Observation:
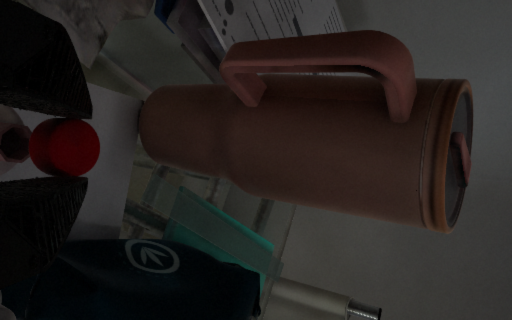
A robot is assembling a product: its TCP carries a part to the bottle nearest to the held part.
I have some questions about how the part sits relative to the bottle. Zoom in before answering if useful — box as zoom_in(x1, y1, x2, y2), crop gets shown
zoom_in(0, 60, 140, 200)
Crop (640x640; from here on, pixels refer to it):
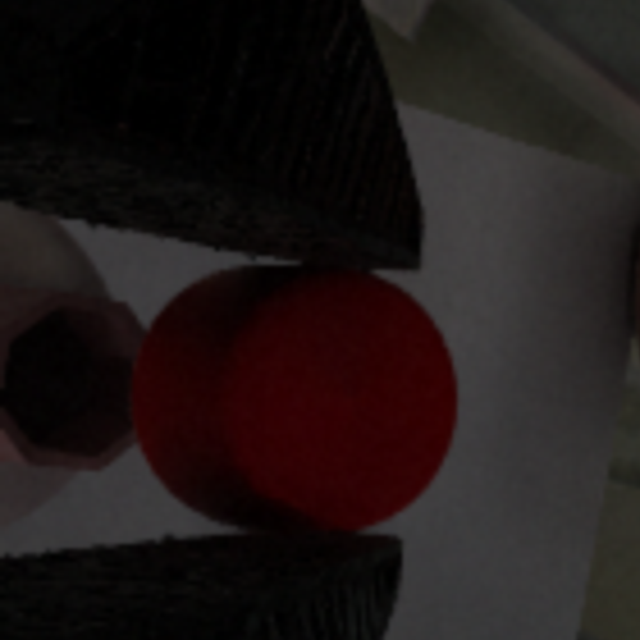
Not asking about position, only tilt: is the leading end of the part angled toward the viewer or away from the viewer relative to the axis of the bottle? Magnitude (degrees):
away, 2 degrees
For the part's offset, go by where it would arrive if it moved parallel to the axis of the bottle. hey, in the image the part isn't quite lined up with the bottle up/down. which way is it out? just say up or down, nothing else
up
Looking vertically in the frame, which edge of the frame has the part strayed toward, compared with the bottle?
The top edge
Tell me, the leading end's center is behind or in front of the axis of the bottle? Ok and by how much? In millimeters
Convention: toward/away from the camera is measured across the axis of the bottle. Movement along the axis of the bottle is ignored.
in front, 2.6 mm
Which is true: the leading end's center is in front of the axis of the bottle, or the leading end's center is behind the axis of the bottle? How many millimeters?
in front, 2.6 mm
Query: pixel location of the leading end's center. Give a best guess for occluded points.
(251, 397)
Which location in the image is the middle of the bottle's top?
(78, 382)
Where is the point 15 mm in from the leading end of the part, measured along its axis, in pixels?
(349, 400)
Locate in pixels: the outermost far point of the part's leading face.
(366, 414)
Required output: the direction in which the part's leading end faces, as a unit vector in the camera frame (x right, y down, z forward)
[-0.82, -0.04, 0.57]
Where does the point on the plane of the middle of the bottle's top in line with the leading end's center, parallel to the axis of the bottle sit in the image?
(54, 367)
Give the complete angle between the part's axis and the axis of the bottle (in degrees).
4 degrees
